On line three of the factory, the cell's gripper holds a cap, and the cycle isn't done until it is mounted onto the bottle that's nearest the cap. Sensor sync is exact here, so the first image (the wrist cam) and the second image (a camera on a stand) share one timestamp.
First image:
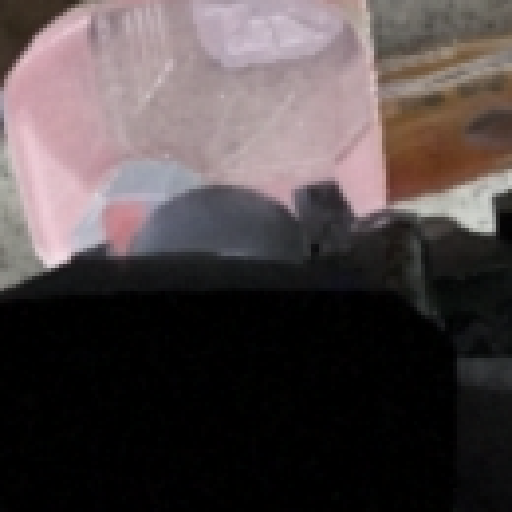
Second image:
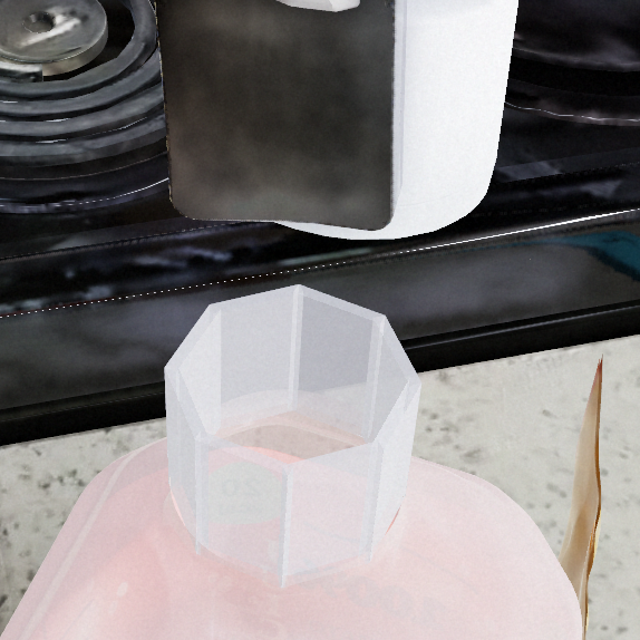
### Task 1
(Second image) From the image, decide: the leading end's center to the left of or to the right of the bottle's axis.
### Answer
Right

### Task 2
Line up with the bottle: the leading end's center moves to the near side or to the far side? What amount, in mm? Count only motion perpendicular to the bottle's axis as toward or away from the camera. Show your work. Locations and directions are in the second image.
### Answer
The second image: leading end at (339, 150), bottle at (293, 375)
The first image: leading end at (220, 277), bottle at (139, 259)
Let g be the gap along the axis, d the offset away from the second image's camera, and s the offset to the right in the second image
s ≈ 3.3 mm
In the second image it looks 24.1 mm out along the axis: 0.67 g + 0.74 d - 0.01 s = 24.1
In the first image it looks -2.9 mm out along the axis: 0.43 g - 0.7 d + 0.56 s = -2.9
Solving: g = 17.0 mm, d = 17.2 mm
So: 17.2 mm to the near side

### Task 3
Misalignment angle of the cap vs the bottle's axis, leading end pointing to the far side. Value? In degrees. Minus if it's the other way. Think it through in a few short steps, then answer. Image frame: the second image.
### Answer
If it were straight, the cap would be seen about 50° from end-on
It's seen about 58° from end-on
Its rear end leans 58 - 50 = 8° to the far side, so its leading end points to the near side
So: -8

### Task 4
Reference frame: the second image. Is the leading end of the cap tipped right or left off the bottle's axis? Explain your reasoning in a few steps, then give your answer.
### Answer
Leading end at (339, 150)
10 mm back along its center line: (353, 66)
If it were straight, that would be at (345, 73)
The difference has a component of 7.1 px right
At about 9.86 px/mm, that's 7.1 / 9.86 = 0.7 mm
Its rear end leans asin(0.7 / 10) = 4° that way, so its leading end points left
So: Left
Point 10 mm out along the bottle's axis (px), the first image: (129, 281)
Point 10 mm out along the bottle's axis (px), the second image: (297, 310)
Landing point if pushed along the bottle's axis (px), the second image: (331, 265)
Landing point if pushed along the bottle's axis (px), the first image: (231, 239)
